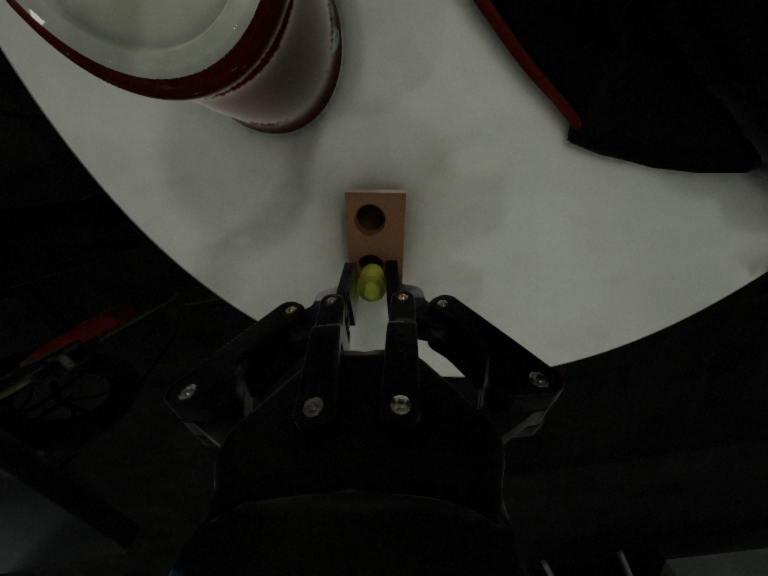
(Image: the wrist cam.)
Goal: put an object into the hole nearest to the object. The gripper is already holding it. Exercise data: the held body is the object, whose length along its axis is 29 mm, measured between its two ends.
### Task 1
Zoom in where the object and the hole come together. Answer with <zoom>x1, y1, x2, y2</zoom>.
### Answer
<zoom>320, 210, 420, 310</zoom>
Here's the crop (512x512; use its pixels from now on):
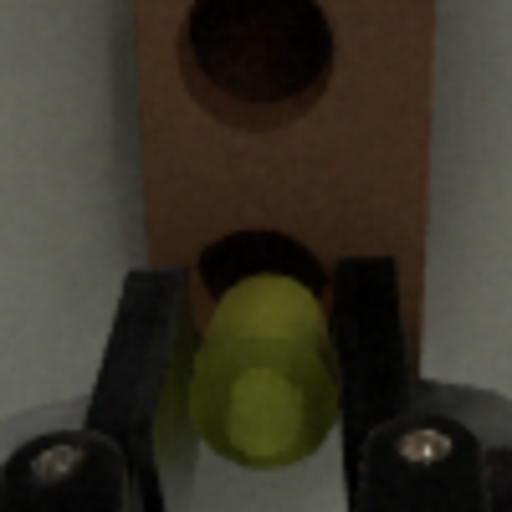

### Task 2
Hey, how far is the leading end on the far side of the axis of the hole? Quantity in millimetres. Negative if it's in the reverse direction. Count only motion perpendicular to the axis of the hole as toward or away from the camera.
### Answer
2.8

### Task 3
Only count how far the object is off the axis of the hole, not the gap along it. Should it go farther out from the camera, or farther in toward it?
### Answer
Farther in toward the camera, 2.8 mm.

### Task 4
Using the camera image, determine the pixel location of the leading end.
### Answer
(269, 326)

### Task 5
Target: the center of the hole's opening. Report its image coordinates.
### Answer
(258, 299)

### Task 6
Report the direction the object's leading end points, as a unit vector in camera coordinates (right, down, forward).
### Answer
[-0.01, -0.44, 0.90]

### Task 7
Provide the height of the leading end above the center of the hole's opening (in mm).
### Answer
2.5 mm

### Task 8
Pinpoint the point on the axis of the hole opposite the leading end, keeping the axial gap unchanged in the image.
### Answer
(257, 306)

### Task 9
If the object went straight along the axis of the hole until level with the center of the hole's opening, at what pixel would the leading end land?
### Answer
(270, 320)
